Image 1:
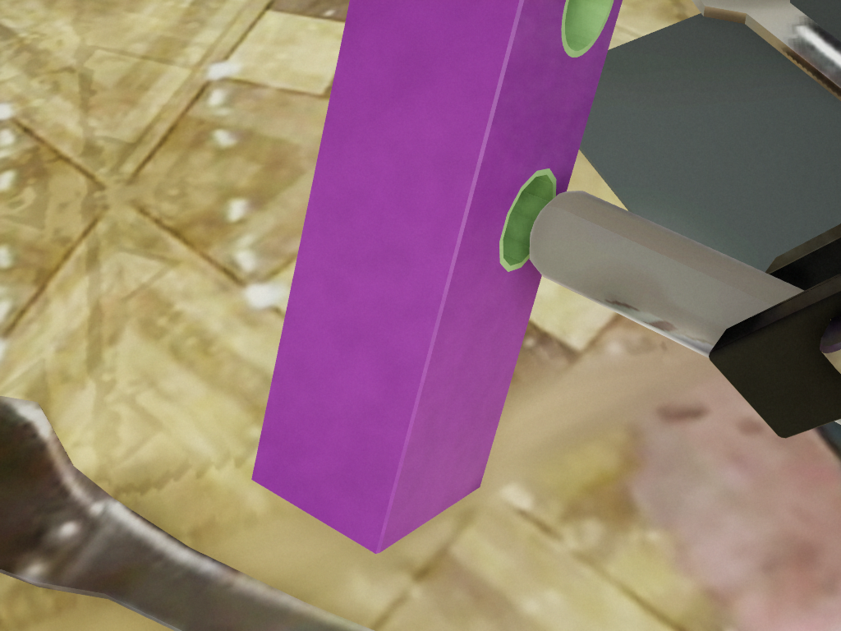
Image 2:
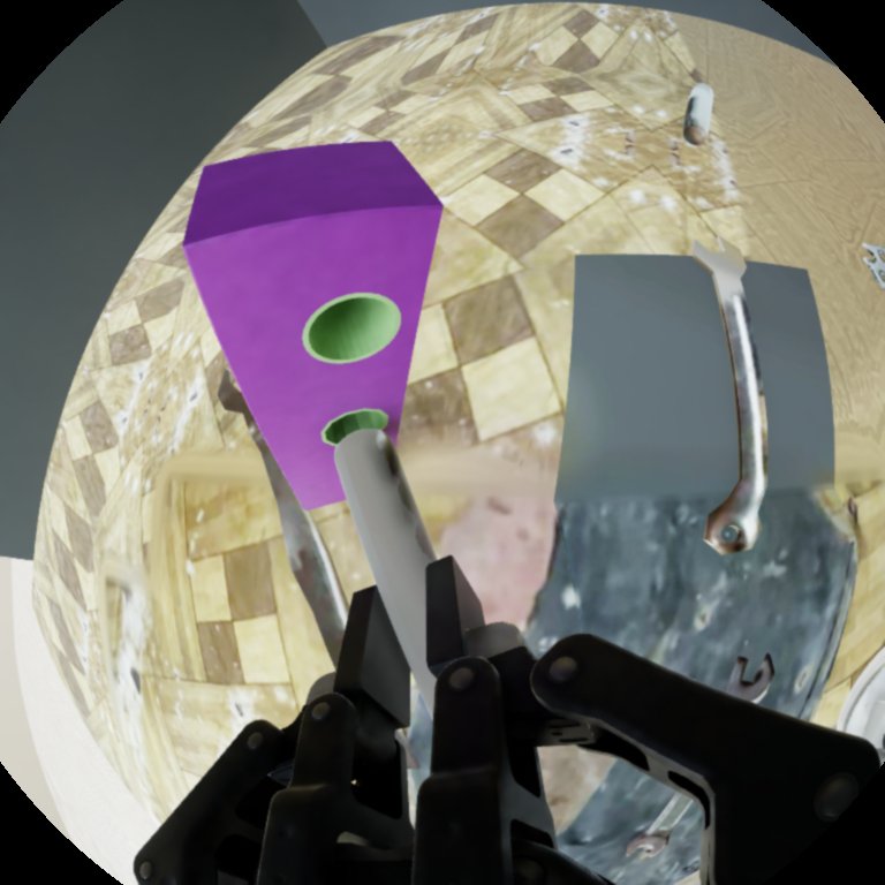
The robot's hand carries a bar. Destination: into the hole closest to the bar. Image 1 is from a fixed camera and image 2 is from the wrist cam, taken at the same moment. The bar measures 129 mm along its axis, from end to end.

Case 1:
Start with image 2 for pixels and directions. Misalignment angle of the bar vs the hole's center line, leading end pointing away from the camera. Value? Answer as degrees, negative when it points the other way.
-4
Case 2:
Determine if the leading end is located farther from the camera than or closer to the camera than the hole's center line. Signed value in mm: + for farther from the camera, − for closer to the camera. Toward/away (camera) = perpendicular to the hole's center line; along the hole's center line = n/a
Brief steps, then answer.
Image 2: leading end at (357,433), hole at (355,428)
Image 1: leading end at (539,222), hole at (528,220)
Let g be the gap along the axis, d the offset away from image 2's camera, and s the offset to the right in image 2
s ≈ 0.3 mm
In image 2 it looks 1.9 mm out along the axis: 0.89 g + 0.45 d = 1.9
In image 1 it looks -0.5 mm across the axis (down is positive): 0.92 d - 0.4 s = -0.5
Solving: g = 2.3 mm, d = -0.4 mm
Answer: -0.4
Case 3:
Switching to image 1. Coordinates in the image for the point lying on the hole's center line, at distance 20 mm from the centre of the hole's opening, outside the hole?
(611,254)
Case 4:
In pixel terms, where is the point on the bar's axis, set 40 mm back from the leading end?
(709,304)
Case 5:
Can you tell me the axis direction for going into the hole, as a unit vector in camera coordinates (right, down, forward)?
[-0.81, -0.38, 0.44]
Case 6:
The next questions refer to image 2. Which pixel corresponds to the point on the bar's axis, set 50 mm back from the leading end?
(410,583)
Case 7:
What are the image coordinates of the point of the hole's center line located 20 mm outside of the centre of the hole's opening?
(372,484)
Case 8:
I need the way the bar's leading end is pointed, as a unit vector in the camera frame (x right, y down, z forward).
[-0.36, -0.89, 0.28]
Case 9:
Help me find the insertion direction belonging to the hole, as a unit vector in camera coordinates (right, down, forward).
[-0.35, -0.87, 0.35]
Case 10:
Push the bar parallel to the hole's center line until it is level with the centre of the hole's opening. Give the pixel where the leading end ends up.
(356,427)
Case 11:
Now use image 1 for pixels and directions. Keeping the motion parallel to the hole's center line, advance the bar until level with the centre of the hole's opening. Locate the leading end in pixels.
(529,218)
